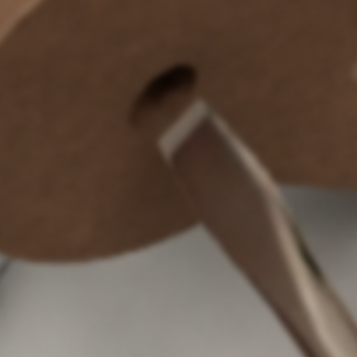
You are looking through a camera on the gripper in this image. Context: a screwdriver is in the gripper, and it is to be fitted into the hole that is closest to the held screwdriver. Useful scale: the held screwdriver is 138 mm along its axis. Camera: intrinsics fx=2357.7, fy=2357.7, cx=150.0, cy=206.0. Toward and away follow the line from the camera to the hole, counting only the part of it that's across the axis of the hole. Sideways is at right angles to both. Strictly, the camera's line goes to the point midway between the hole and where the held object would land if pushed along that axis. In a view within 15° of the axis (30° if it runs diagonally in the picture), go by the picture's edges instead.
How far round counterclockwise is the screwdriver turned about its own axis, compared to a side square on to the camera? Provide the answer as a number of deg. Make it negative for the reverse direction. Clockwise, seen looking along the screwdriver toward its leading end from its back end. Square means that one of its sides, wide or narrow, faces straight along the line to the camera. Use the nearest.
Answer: 21
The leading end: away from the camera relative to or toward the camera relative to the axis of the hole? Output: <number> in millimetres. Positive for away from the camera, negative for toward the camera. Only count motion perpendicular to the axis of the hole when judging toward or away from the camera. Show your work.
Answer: Leading end at (181, 120), hole at (162, 97)
Gap along the axis ≈ 3.7 mm
Pushed straight in, it lands at (162, 92)
Its miss has a component of 4.1 px toward the camera
Scale that way ≈ 6.49 px/mm
Offset = 4.1 / 6.49 = 0.6 mm
Answer: -0.6
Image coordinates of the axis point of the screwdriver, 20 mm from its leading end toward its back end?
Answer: (294, 287)
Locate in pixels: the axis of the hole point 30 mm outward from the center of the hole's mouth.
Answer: (326, 342)
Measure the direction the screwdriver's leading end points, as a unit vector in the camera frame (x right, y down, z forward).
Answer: [-0.47, -0.72, 0.50]
